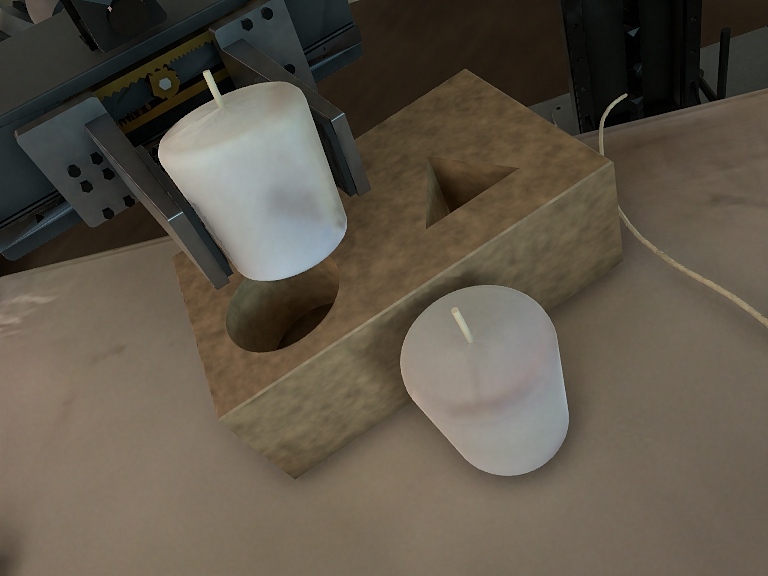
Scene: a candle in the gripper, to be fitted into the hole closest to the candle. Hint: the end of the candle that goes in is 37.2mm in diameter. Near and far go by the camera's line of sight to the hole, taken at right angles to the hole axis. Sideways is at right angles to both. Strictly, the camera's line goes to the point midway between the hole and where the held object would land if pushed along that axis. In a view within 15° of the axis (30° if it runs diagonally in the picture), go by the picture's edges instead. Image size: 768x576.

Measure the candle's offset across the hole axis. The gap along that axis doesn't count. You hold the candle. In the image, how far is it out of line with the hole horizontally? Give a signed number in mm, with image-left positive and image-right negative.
-12.1 mm
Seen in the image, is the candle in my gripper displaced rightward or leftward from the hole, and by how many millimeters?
Rightward, 12.1 mm
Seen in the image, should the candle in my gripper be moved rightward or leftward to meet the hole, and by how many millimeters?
Leftward, 12.1 mm
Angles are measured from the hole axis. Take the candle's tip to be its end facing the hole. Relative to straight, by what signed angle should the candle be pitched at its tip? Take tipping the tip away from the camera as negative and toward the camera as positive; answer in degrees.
-7°
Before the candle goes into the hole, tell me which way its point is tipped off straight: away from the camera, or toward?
Toward
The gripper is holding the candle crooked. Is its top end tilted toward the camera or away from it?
away
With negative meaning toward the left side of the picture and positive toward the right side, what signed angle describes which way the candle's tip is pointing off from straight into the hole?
-8°
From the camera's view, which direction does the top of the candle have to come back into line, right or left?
Left
